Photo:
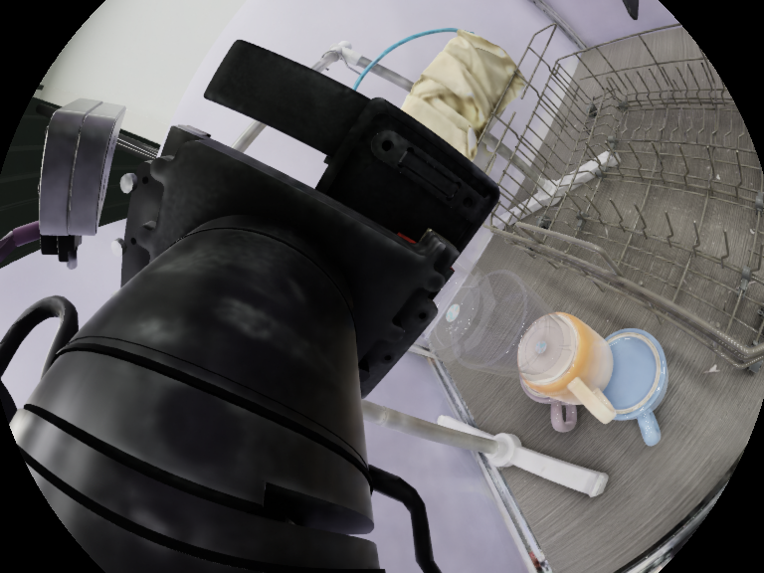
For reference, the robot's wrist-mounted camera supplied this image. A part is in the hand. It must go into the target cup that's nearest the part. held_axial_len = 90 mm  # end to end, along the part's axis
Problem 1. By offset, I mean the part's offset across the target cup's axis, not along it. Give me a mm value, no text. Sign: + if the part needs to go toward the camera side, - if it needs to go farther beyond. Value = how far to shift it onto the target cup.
-12.6
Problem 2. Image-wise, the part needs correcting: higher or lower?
Higher
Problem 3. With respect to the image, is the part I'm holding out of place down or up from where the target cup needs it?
down
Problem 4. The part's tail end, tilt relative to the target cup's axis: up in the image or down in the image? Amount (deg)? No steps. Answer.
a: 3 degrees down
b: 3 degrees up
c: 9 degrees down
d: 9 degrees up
b
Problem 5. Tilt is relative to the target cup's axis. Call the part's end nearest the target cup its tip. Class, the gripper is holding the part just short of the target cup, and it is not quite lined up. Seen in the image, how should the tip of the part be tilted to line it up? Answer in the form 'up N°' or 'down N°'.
up 3°
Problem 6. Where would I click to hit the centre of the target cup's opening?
(485,317)
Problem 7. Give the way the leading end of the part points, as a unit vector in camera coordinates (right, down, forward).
[0.83, 0.45, 0.32]
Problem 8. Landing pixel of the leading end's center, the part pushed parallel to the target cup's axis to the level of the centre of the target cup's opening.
(489,331)
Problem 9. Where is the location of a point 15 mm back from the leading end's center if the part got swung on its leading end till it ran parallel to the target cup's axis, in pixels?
(441,308)
